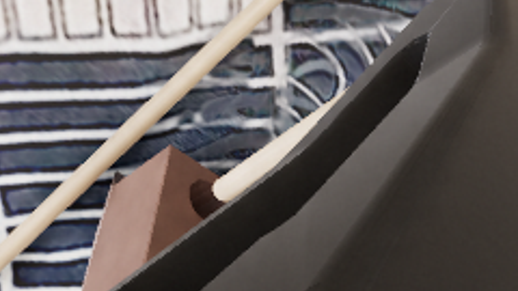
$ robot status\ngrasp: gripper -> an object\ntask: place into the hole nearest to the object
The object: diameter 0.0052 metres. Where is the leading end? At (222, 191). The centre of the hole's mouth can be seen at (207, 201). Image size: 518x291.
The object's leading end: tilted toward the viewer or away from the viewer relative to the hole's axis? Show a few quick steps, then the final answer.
If it were straight, the object would be seen about 51° from end-on
It's seen about 35° from end-on
Its rear end leans 51 - 35 = 16° toward the viewer, so its leading end points away from the viewer
Final answer: away
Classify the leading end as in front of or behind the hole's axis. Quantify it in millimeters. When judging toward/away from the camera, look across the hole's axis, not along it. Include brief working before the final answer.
Leading end at (222, 191), hole at (207, 201)
Gap along the axis ≈ 8.3 mm
Pushed straight in, it lands at (197, 206)
Its miss has a component of 11.4 px toward the viewer
Scale that way ≈ 2.93 px/mm
Offset = 11.4 / 2.93 = 3.9 mm
Final answer: 3.9 mm in front
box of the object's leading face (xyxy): [212, 180, 232, 202]
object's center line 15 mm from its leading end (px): (258, 166)
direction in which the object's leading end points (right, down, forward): [-0.57, 0.36, 0.74]
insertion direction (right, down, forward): [-0.73, 0.45, 0.51]
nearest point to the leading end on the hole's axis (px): (232, 185)
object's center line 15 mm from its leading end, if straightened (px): (271, 160)
